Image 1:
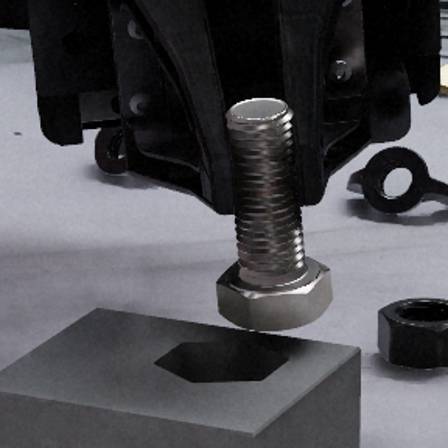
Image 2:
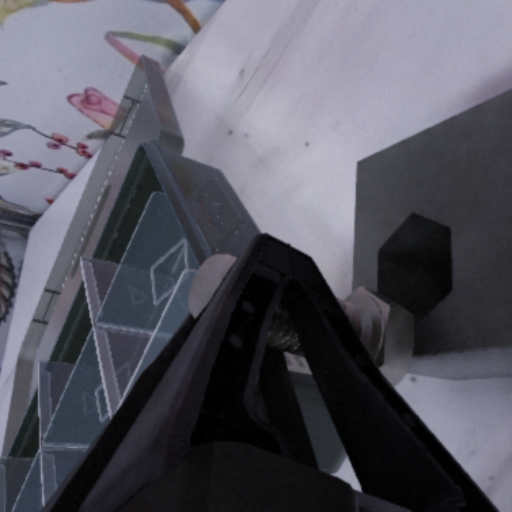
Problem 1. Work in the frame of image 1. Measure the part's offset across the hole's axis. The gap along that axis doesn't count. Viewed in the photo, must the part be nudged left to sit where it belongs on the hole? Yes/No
Yes

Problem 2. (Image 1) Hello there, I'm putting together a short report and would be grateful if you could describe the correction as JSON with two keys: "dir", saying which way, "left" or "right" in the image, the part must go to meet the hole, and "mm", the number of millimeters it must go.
{"dir": "left", "mm": 12.5}

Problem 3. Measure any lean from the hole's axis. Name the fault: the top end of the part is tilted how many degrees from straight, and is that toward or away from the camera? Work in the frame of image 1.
6 degrees toward the camera

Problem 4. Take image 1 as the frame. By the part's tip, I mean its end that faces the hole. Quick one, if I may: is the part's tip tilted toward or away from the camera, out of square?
Away

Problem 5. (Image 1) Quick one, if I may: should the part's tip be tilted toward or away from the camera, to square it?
Toward

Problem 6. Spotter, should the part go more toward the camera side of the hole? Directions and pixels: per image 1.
Yes

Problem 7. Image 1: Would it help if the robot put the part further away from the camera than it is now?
No

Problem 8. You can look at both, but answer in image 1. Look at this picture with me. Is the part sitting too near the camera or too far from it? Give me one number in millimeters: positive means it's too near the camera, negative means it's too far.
-17.0 mm

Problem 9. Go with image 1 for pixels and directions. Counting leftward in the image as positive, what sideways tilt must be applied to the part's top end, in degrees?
-5°

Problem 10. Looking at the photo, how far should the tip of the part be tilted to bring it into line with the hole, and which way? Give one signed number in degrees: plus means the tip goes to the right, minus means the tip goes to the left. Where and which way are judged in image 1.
-5°
